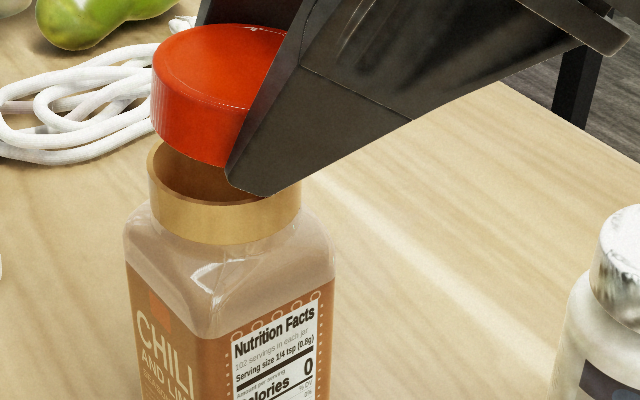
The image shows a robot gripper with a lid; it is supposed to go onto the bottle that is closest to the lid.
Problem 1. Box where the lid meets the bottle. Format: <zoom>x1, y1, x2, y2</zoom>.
<zoom>130, 0, 460, 330</zoom>
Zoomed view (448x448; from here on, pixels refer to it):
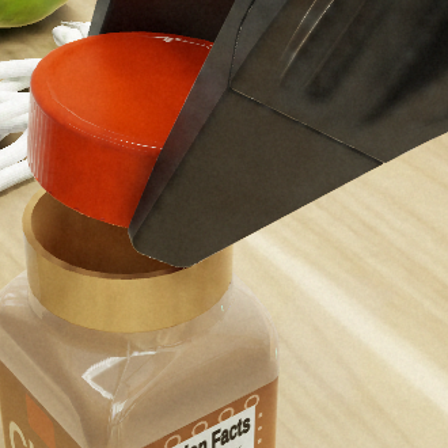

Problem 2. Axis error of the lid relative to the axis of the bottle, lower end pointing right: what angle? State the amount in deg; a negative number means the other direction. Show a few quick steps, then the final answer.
Lower end at [158, 163]
10 mm back along its center line: [164, 110]
If it were straight, that would be at [157, 110]
The difference has a component of 7.2 px right
At about 6.11 px/mm, that's 7.2 / 6.11 = 1.2 mm
Its back end leans asin(1.2 / 10) = 7° that way, so its lower end points left
So: -7

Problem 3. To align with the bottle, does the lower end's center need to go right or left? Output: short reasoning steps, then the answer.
Lower end at [158, 163], bottle at [126, 216]
Gap along the axis ≈ 10.4 mm
Pushed straight on, it lands at [159, 215]
Its miss has a component of 33.0 px right
Scale that way ≈ 5.8 px/mm
Offset = 33.0 / 5.8 = 5.7 mm
So: left

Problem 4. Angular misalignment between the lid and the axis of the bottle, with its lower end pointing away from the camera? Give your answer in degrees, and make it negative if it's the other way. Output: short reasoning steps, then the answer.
Lower end at [158, 163]
10 mm back along its center line: [164, 110]
If it were straight, that would be at [157, 110]
The difference has a component of 0.4 px away from the camera
At about 2.92 px/mm, that's 0.4 / 2.92 = 0.1 mm
Its back end leans asin(0.1 / 10) = 1° that way, so its lower end points towards the camera
So: -1
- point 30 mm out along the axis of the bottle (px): [119, 58]
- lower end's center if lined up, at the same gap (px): [124, 164]
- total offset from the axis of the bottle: 5.7 mm
